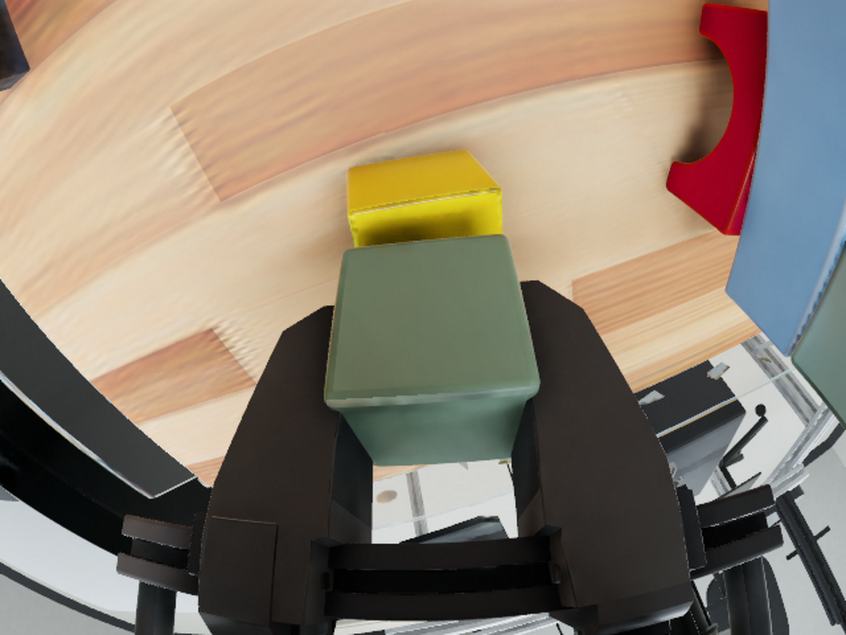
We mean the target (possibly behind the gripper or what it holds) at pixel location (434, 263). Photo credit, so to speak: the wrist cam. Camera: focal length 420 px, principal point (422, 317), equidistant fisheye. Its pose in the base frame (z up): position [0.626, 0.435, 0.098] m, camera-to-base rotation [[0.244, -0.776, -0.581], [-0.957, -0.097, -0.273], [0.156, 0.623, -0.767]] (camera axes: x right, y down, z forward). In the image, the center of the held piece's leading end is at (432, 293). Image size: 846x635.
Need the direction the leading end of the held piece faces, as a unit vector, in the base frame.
[0.27, -0.07, -0.96]
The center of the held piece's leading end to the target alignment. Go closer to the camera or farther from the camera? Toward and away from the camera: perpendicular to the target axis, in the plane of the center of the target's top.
closer
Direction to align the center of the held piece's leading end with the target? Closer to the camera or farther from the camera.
closer
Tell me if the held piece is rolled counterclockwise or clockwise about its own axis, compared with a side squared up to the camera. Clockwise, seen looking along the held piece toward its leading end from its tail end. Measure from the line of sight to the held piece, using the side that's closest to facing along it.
counterclockwise
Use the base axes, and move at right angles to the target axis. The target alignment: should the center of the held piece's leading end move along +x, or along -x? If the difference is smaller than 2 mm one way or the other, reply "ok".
+x
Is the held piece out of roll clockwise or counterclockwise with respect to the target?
counterclockwise
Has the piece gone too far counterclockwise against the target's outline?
Yes
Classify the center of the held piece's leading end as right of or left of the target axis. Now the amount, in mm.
left, 2.1 mm
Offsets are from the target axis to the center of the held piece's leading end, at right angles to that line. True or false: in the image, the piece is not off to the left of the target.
False
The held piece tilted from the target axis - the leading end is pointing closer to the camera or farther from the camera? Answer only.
closer
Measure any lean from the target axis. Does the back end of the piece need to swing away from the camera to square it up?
No
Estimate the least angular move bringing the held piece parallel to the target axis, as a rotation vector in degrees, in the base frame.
[4, 15, 0]
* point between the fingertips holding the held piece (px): (434, 332)
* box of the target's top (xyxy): [345, 185, 505, 331]
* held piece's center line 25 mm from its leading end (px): (437, 413)
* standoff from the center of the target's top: 6.3 mm
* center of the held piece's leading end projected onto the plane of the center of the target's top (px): (427, 275)
